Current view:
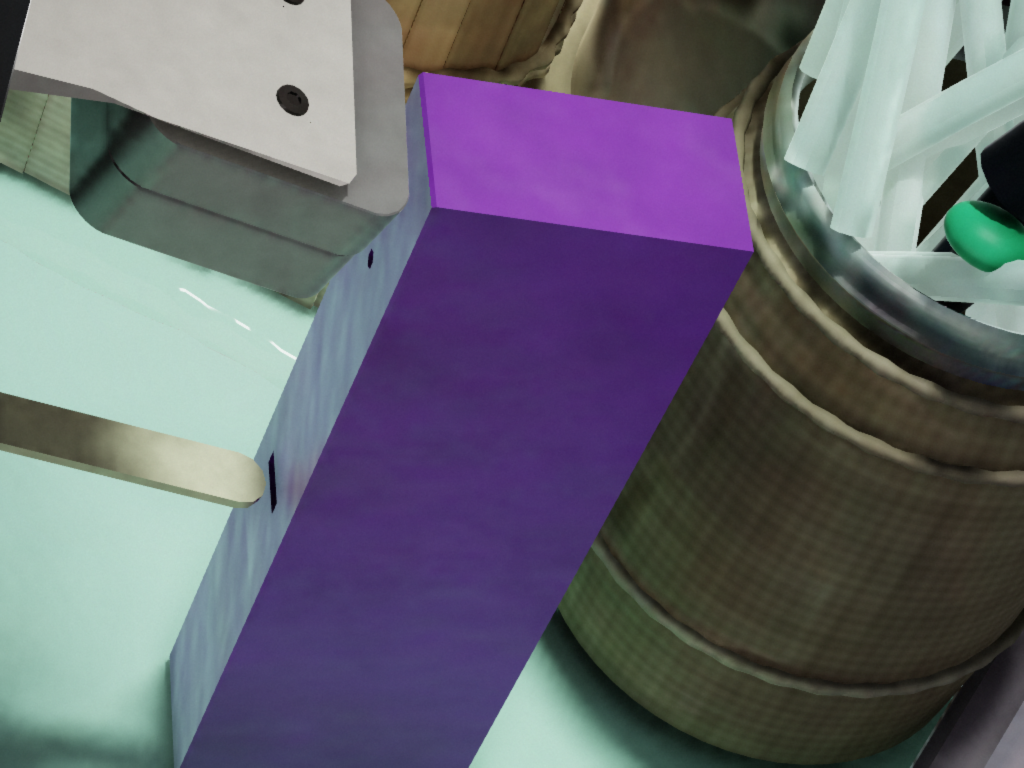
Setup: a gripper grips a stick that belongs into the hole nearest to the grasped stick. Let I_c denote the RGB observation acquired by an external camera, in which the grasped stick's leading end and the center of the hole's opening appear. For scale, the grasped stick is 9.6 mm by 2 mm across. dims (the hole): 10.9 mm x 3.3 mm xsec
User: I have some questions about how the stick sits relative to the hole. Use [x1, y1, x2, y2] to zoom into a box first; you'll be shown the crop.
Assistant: [60, 340, 360, 640]
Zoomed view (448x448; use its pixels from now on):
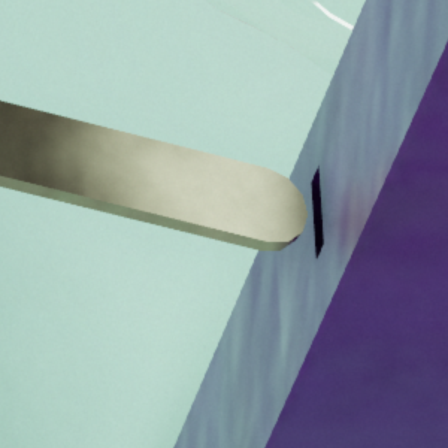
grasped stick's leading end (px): (304, 219)
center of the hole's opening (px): (317, 212)
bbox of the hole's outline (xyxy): [311, 164, 323, 261]
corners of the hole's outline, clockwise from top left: (318, 164), (323, 243), (316, 261), (311, 182)
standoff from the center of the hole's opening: 0.0022 m
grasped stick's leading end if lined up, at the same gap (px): (298, 210)
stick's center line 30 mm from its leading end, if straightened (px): (36, 188)
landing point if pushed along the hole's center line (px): (323, 221)
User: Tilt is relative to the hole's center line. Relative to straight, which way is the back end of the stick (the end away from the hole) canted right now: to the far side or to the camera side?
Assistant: Camera side
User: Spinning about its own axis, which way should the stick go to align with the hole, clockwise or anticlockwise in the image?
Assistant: It should go anticlockwise.
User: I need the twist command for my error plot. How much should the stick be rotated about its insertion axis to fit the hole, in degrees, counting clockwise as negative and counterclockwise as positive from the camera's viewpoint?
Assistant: 5°
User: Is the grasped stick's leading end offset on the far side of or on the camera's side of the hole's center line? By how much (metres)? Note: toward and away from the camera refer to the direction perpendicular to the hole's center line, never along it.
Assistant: camera's side, 0.0032 m
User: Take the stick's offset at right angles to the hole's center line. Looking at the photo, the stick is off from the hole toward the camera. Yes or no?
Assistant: Yes
